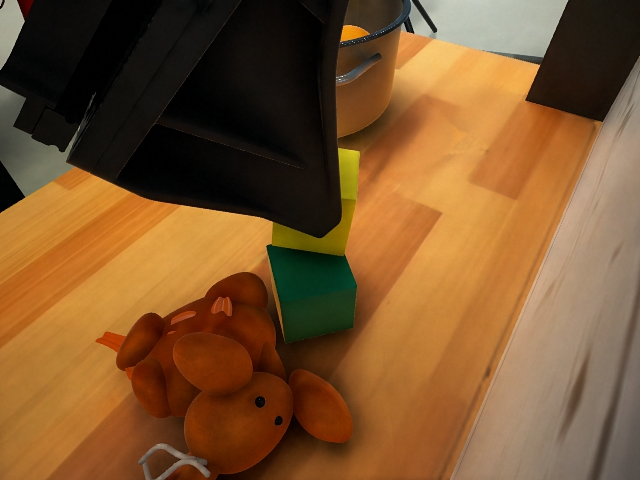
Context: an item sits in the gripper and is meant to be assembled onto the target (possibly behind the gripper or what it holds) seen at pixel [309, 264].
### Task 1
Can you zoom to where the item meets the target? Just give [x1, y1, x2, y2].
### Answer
[200, 130, 410, 340]
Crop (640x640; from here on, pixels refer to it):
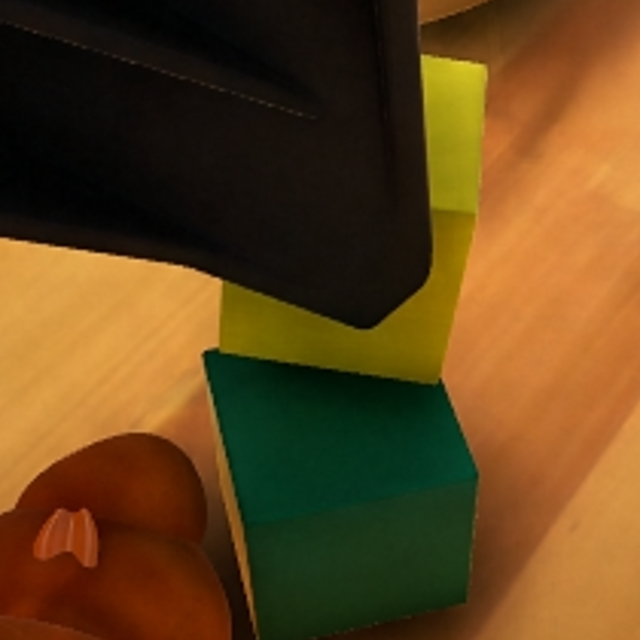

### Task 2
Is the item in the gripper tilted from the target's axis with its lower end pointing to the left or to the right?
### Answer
left

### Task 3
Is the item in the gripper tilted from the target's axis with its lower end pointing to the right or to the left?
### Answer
left

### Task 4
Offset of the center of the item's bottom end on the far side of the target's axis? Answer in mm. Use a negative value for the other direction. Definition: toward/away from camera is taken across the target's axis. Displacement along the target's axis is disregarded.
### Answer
+18

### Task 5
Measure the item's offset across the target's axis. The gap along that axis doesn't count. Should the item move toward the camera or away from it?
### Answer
toward

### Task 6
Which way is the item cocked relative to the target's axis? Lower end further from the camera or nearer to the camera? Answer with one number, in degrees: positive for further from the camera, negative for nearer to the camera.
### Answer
-0.7

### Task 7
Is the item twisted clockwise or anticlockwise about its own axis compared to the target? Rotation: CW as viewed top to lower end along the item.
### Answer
clockwise

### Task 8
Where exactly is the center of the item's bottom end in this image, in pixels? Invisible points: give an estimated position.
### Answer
(340, 290)

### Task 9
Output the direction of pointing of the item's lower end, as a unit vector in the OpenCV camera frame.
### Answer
[-0.11, 0.68, 0.72]

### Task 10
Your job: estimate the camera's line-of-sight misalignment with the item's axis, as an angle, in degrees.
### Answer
45.7

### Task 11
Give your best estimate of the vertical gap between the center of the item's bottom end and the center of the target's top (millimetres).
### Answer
3

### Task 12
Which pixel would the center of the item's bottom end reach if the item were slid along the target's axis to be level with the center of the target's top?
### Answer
(341, 306)

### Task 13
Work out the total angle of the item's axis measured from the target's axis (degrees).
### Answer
7.0
